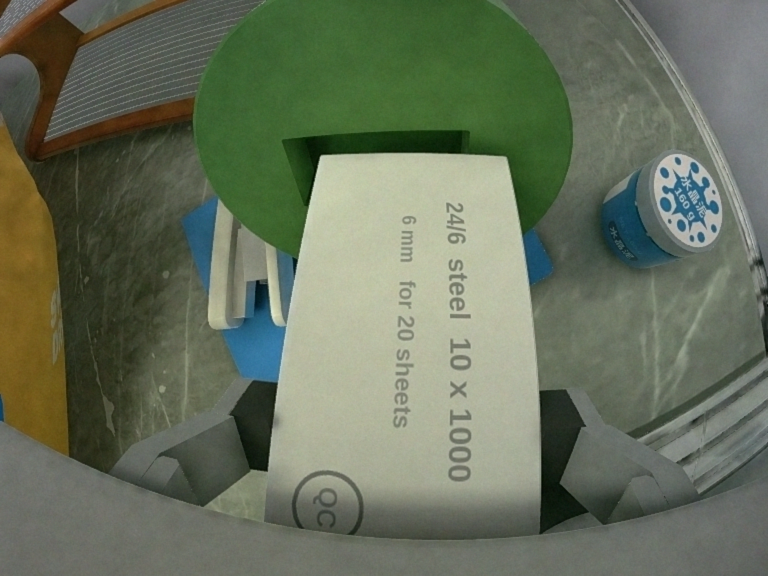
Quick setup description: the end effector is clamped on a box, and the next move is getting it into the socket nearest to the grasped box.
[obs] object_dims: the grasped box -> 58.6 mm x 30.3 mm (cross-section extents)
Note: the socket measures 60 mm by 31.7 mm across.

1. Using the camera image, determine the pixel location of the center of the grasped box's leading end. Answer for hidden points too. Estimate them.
[413, 185]
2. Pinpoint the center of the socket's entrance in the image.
[377, 170]
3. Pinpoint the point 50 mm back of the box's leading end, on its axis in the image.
[410, 324]
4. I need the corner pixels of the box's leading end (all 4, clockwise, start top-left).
[320, 154], [507, 155], [491, 214], [336, 212]
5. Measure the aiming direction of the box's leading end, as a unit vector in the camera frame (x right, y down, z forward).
[0.06, -0.90, 0.44]
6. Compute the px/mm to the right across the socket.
3.0
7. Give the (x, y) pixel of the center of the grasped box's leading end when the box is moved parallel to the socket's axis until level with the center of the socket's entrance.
[413, 180]
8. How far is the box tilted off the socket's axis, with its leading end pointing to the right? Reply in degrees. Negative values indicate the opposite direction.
-0.8
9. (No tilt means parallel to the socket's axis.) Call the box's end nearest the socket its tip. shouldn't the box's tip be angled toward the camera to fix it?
no
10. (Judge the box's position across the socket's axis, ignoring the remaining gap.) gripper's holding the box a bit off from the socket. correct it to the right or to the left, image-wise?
to the left
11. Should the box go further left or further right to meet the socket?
left
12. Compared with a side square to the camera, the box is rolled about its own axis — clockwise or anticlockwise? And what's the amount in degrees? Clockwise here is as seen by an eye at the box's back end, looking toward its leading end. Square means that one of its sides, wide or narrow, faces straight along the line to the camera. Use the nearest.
Anticlockwise, 0.8°
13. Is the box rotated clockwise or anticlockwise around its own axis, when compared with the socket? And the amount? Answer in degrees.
Clockwise, 1.9°
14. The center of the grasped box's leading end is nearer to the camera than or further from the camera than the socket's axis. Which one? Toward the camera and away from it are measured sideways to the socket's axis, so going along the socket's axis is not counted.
Further
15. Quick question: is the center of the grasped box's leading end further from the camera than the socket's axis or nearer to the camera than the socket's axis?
Further
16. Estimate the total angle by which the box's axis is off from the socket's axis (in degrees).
6.2°
